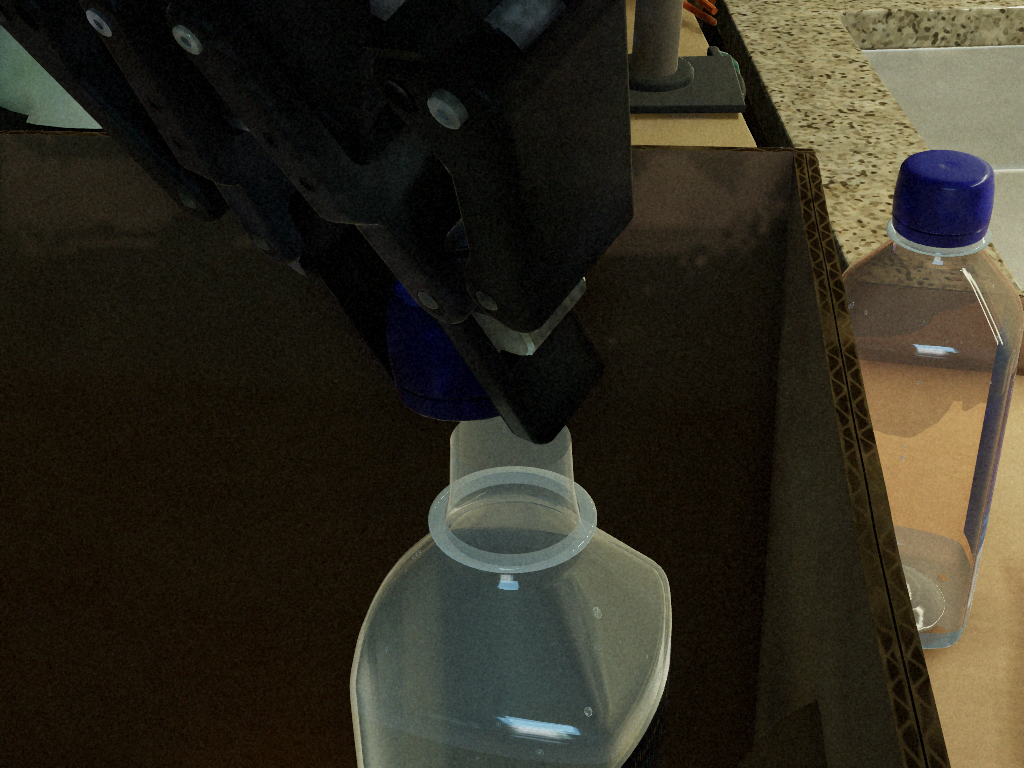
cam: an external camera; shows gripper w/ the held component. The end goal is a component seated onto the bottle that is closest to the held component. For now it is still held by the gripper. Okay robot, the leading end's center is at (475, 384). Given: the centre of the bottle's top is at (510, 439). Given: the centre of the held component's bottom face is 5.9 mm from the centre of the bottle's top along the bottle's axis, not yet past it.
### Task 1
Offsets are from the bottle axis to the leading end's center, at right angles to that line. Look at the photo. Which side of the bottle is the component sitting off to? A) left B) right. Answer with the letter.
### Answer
A

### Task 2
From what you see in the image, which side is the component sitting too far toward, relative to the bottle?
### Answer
The left
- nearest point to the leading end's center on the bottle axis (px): (510, 412)
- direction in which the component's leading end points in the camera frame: [0.10, 0.88, 0.47]

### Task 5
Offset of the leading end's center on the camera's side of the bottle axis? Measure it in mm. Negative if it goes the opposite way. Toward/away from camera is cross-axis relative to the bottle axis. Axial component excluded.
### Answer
-10.4

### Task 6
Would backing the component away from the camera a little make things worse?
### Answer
Yes
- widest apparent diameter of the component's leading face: 155 px
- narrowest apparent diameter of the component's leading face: 72 px
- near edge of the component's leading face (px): (475, 422)
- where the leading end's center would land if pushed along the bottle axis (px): (476, 409)

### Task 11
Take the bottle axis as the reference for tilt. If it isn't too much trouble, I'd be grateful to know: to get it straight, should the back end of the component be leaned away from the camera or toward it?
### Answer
Toward

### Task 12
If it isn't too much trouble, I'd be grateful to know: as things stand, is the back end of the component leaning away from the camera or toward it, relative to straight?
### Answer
Away
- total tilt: 6 degrees
